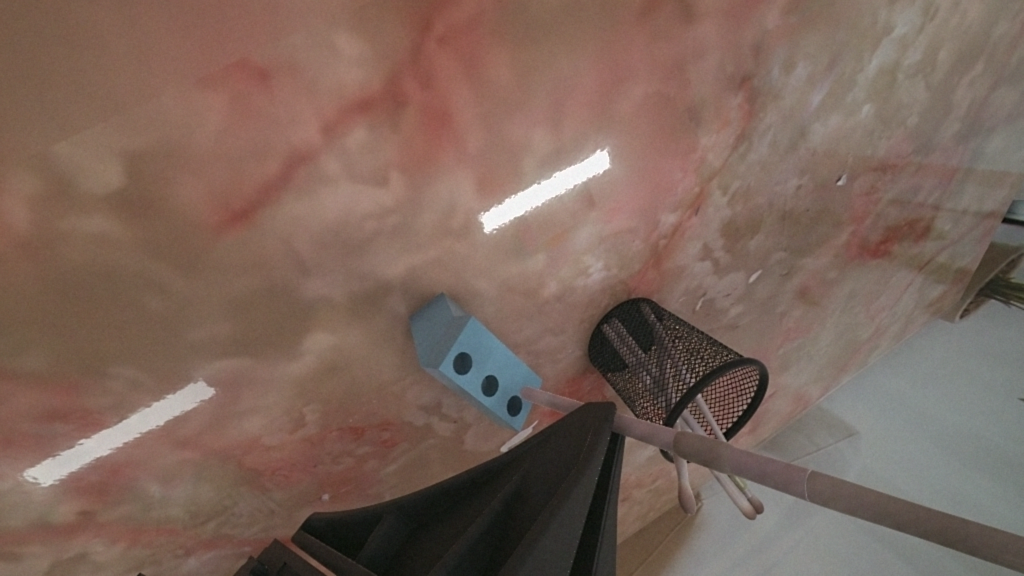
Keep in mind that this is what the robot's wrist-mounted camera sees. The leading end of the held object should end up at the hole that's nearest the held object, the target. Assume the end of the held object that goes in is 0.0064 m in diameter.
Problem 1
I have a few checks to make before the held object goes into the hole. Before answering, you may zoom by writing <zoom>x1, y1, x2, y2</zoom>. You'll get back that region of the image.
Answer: <zoom>460, 330, 580, 450</zoom>
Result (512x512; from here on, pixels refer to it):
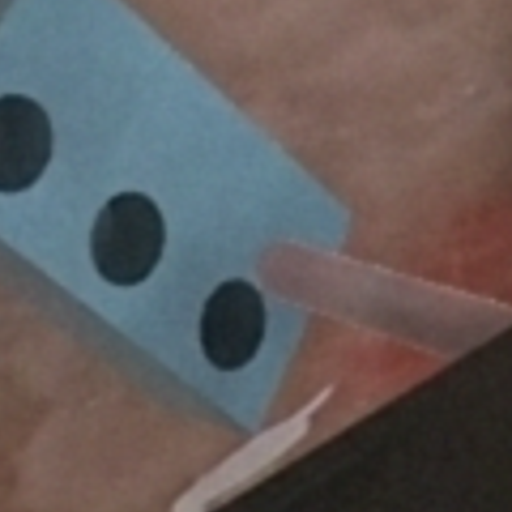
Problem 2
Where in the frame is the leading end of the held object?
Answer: x=266, y=263
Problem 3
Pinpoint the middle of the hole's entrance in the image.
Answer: x=128, y=238
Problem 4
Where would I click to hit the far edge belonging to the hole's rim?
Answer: x=164, y=245
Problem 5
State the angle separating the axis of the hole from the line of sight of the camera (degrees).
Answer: 37.8
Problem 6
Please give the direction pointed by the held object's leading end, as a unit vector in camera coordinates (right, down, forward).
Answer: [-0.58, 0.05, 0.82]
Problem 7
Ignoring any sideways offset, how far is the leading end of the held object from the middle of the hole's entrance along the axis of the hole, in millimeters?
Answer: 21 mm
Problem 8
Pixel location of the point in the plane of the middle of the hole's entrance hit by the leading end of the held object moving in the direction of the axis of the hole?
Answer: x=155, y=243
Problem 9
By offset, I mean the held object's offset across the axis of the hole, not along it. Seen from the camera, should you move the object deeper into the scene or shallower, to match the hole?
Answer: Shallower
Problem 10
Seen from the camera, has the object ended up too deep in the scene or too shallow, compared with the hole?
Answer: Too deep
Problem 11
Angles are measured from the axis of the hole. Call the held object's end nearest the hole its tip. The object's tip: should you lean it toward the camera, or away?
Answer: toward
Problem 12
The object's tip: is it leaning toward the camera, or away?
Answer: away
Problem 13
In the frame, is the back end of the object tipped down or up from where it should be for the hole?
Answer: down
